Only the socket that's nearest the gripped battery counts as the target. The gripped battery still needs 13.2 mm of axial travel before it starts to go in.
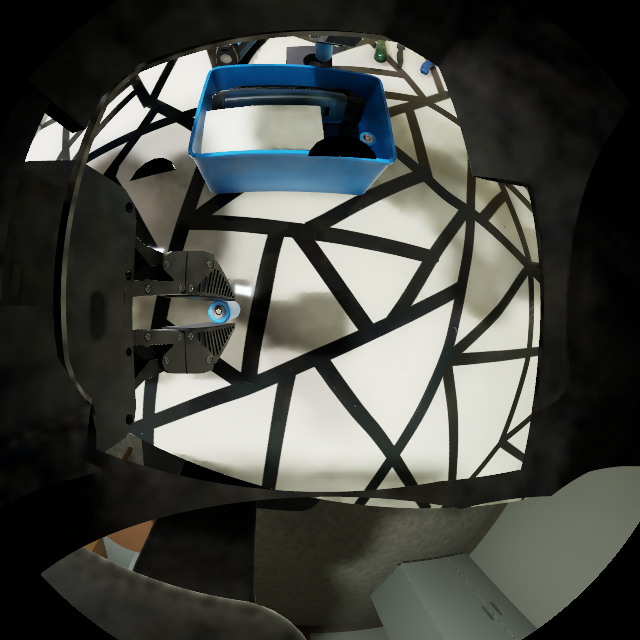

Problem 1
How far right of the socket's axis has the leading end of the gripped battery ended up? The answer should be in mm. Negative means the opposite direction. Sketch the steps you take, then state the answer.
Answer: Leading end at (323, 55), socket at (313, 60)
Gap along the axis ≈ 13.2 mm
Pushed straight in, it lands at (323, 60)
Its miss has a component of 10.3 px right
Scale that way ≈ 0.86 px/mm
Offset = 10.3 / 0.86 = 12.0 mm
Answer: 12.0
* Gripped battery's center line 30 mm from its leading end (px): (324, 44)
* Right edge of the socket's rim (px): (323, 60)
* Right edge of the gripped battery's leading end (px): (331, 55)
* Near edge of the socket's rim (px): (313, 68)
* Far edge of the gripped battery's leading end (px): (323, 49)
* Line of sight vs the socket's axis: 31°
